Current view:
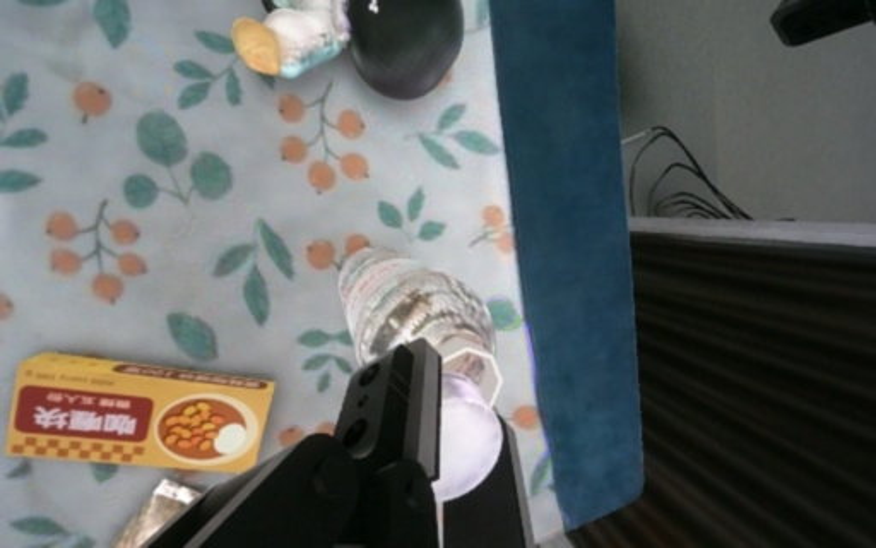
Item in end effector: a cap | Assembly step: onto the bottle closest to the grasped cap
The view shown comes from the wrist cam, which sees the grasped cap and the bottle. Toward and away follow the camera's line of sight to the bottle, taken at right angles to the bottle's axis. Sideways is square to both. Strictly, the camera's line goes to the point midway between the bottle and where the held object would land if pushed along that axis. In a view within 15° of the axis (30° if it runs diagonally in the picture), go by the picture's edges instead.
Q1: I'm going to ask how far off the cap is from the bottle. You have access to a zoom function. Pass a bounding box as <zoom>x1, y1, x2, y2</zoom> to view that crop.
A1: <zoom>260, 218, 590, 548</zoom>
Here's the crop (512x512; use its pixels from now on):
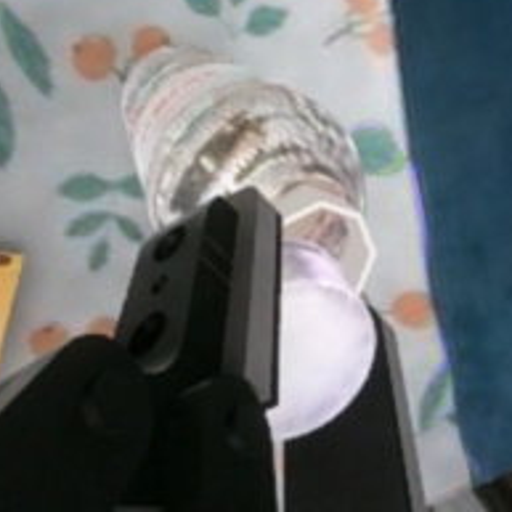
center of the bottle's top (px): (319, 260)
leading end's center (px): (268, 315)
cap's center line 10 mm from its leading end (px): (286, 351)
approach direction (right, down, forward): [-0.28, -0.15, 0.95]
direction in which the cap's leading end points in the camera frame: [-0.31, -0.26, 0.92]
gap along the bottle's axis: 12.3 mm
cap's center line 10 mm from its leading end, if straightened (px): (284, 345)
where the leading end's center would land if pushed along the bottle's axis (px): (251, 284)
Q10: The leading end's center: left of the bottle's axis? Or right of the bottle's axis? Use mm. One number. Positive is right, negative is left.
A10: -13.9
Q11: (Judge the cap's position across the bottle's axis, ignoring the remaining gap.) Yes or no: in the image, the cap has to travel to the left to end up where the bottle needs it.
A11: No
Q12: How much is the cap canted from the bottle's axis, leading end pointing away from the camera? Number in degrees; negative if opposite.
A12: -6
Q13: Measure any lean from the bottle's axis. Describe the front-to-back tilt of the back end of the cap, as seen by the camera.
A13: Leaning away from the camera
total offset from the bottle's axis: 14.7 mm
